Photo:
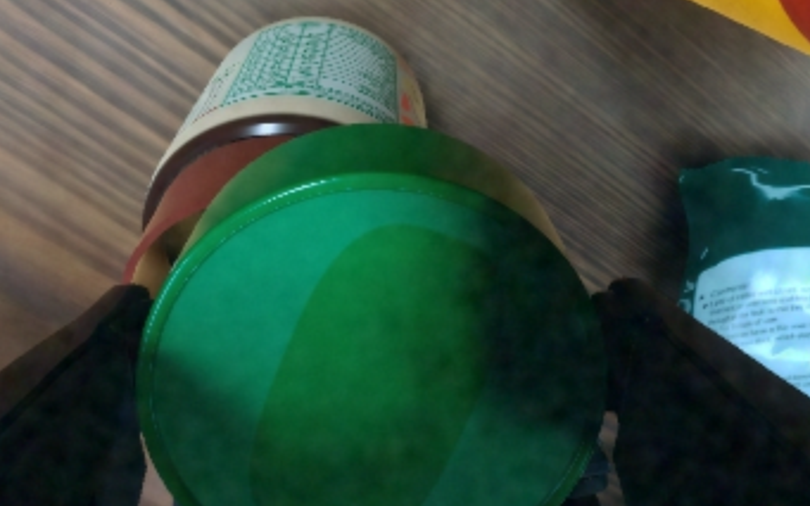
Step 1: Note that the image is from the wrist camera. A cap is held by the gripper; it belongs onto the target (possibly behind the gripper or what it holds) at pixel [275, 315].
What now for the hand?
Swing the cap's rear end 13° further from the camera, pivoting on its leading end. Shift the cap 17.9 mm to the left and 14.7 mm further from the camera. Then push it straight on.
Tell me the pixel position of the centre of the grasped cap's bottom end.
(375, 310)
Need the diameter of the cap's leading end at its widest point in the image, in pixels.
391
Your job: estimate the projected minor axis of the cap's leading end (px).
353
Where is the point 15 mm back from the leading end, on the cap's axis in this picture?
(374, 370)
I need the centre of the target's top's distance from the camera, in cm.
13.4 cm
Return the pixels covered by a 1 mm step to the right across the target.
5.2
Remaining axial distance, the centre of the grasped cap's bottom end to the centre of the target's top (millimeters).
10.5 mm
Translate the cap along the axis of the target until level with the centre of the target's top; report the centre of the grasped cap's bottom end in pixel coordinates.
(376, 265)
